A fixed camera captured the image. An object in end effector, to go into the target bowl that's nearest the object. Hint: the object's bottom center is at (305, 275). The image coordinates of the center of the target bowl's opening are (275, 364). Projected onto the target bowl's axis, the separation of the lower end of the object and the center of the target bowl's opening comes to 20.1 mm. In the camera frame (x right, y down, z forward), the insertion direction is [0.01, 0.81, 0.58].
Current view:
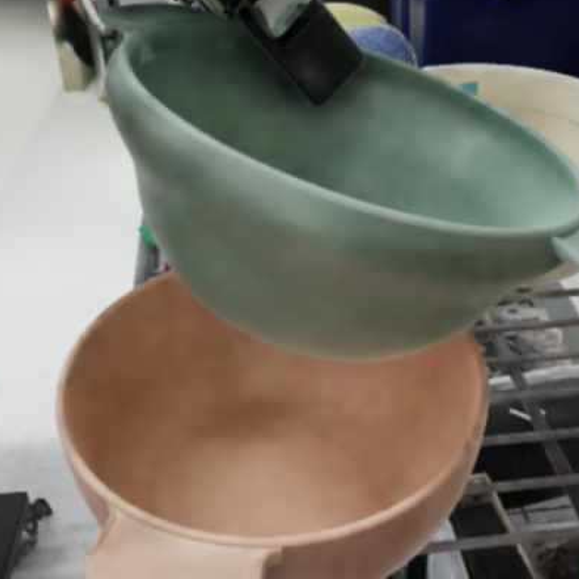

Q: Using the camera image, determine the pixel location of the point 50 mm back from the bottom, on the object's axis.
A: (362, 110)
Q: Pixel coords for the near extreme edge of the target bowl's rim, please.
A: (275, 538)
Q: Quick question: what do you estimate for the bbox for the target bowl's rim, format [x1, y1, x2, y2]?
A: [65, 253, 480, 537]
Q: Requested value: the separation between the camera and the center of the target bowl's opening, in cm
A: 21.6 cm
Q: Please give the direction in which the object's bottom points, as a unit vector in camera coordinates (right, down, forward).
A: [-0.29, 0.82, 0.50]
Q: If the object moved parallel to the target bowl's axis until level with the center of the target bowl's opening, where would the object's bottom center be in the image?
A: (306, 330)
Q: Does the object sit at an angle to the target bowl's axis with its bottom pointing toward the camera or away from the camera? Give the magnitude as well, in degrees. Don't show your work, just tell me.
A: toward, 3°
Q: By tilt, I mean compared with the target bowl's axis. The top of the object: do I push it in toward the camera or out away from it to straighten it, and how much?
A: In toward the camera, 3 degrees
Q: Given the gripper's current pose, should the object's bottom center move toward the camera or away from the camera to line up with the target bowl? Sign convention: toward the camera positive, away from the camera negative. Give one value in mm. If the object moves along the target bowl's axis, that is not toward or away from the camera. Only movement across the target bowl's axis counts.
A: 14.4
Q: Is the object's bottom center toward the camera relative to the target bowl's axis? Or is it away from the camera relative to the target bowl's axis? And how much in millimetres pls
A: away, 14.4 mm
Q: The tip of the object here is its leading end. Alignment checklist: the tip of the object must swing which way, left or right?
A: right
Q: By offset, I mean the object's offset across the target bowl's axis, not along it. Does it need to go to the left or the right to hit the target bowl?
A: left
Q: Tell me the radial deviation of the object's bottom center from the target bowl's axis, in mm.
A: 17.2 mm
